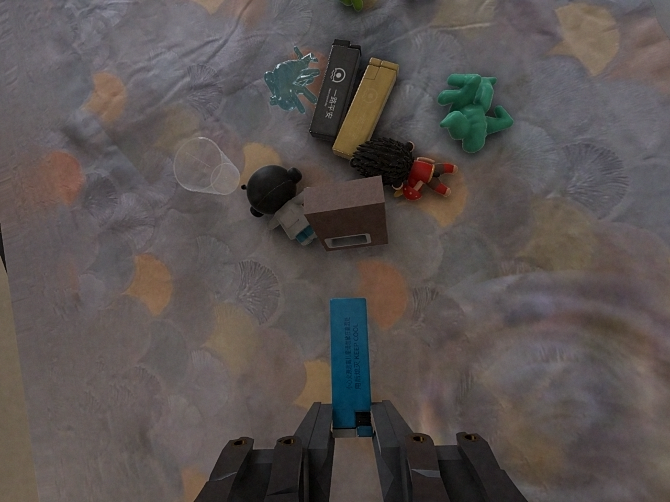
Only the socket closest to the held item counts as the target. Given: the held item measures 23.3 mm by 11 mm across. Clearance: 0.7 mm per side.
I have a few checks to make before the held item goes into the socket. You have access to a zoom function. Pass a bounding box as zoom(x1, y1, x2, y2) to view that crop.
zoom(170, 180, 490, 500)
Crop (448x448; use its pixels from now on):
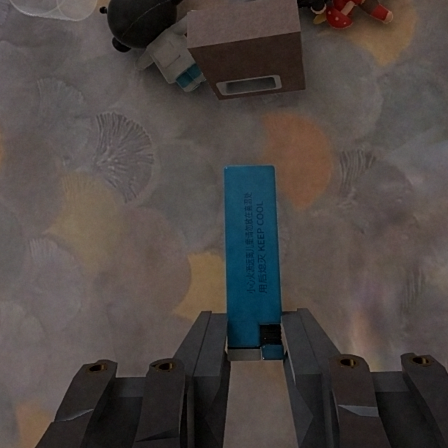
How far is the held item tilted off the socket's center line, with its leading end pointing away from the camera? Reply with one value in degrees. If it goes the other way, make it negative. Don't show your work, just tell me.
-12
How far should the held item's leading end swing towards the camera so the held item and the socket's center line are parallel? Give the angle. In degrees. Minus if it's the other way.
-12
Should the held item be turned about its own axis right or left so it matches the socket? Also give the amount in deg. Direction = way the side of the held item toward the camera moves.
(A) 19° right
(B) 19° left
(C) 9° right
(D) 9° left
D
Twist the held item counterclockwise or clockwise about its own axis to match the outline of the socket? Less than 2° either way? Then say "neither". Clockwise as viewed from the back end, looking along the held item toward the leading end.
Counterclockwise
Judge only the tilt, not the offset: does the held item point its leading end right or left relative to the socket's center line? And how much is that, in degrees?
Right, 1°
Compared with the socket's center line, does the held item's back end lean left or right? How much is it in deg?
Left, 1°
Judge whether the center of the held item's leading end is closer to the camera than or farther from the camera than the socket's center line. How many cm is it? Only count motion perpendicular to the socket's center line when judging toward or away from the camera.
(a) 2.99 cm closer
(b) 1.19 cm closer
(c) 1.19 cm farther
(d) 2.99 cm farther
c
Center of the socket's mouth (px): (249, 85)
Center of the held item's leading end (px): (249, 165)
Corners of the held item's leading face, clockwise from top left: (223, 166), (275, 164), (273, 165), (224, 167)
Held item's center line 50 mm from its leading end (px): (253, 281)
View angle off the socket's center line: 64°
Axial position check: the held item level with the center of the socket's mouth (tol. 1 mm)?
No
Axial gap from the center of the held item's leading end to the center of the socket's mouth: 3.56 cm
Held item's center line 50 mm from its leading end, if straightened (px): (256, 285)
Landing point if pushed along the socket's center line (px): (245, 96)
